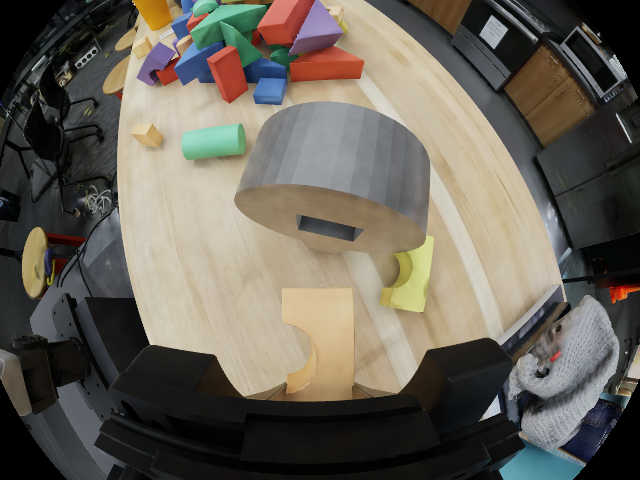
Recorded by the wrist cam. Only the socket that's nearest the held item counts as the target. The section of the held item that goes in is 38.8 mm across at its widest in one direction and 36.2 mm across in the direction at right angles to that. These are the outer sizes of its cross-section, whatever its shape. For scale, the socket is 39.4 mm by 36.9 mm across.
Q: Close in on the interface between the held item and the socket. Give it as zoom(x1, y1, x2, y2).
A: zoom(170, 170, 430, 430)
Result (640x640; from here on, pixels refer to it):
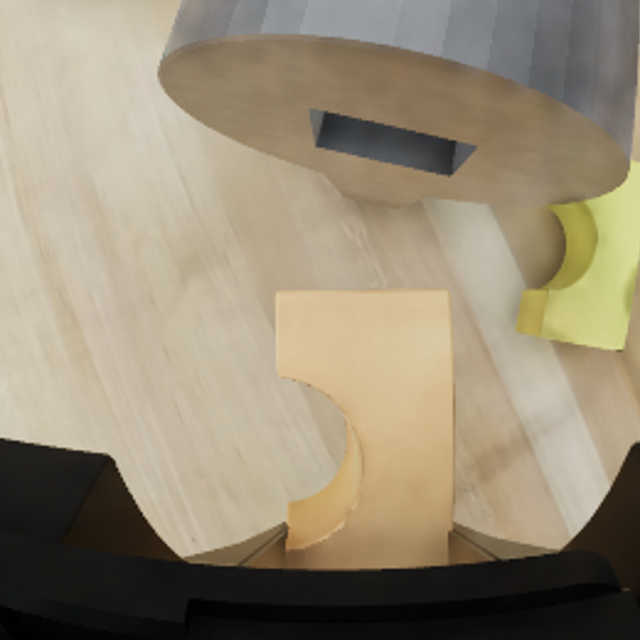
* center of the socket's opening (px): (387, 146)
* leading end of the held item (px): (357, 290)
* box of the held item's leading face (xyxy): [274, 287, 452, 291]
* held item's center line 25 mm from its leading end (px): (359, 392)
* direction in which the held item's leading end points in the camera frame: [-0.02, -0.98, 0.21]
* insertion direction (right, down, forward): [0.22, -0.96, 0.20]
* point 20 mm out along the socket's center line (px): (371, 223)
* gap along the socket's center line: 37.0 mm
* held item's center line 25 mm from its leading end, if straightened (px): (334, 389)
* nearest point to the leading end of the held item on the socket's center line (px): (356, 290)
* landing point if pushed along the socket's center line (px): (389, 146)
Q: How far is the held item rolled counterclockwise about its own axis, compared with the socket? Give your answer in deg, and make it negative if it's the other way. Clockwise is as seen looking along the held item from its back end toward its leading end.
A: -4
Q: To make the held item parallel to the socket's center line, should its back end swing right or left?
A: left
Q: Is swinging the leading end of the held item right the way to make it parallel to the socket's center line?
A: yes
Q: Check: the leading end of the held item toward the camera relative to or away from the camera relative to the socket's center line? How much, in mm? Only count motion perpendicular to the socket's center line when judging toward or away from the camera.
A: Can't tell exactly from this view: somewhere between 6.0 mm toward and 5.0 mm away. I'd look again from closer, or from another side.
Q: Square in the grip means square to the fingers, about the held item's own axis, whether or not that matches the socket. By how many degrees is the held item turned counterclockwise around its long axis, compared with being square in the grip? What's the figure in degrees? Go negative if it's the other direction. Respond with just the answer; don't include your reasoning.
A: -6
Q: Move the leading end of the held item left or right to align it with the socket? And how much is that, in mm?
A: 0.3 mm left
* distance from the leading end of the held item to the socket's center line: 0.5 mm
